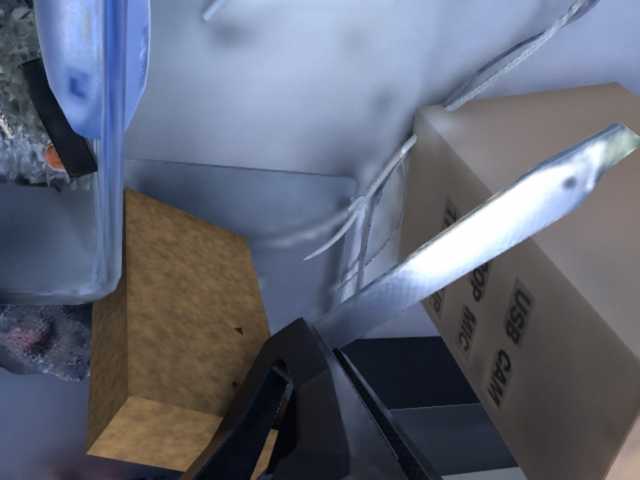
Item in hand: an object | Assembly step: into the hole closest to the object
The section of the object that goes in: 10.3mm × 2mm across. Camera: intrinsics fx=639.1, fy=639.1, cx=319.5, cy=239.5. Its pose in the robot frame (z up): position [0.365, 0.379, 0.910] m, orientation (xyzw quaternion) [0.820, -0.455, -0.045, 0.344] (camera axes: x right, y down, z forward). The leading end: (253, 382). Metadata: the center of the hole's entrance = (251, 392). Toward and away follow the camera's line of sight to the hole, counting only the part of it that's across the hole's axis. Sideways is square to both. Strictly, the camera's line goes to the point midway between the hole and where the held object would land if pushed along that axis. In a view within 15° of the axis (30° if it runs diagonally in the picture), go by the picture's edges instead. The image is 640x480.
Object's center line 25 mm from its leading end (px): (322, 339)
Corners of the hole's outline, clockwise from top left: (231, 381), (268, 391), (271, 403), (233, 393)
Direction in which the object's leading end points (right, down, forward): [-0.78, 0.54, 0.32]
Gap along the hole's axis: 1.1 mm
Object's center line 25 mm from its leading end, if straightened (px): (304, 324)
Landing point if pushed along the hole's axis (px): (251, 385)
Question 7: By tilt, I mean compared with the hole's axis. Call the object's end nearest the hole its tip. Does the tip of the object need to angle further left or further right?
Further right
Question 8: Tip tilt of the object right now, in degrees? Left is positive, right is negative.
+15°
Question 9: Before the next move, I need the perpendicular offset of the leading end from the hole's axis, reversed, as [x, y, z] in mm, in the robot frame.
[0.0, 0.5, 2.8]
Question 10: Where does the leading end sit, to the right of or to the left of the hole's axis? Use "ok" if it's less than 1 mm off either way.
Left
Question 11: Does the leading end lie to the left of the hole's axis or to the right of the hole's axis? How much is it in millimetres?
Left, 1.4 mm
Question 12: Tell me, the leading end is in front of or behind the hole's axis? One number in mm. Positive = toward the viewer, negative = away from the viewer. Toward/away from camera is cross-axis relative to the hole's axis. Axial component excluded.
-2.5
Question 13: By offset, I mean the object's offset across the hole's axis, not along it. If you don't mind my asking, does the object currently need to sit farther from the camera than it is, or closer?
closer
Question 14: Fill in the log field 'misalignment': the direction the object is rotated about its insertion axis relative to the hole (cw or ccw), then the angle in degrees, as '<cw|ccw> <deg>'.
cw 13
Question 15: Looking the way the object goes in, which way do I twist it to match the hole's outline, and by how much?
Counterclockwise, 13°
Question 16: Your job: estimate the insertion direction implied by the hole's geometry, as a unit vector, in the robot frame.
[-1.00, 0.00, 0.00]
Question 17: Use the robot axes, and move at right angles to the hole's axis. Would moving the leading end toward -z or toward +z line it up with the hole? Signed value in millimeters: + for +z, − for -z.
2.8
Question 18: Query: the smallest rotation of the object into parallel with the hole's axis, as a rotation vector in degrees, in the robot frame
[0, 6, 14]
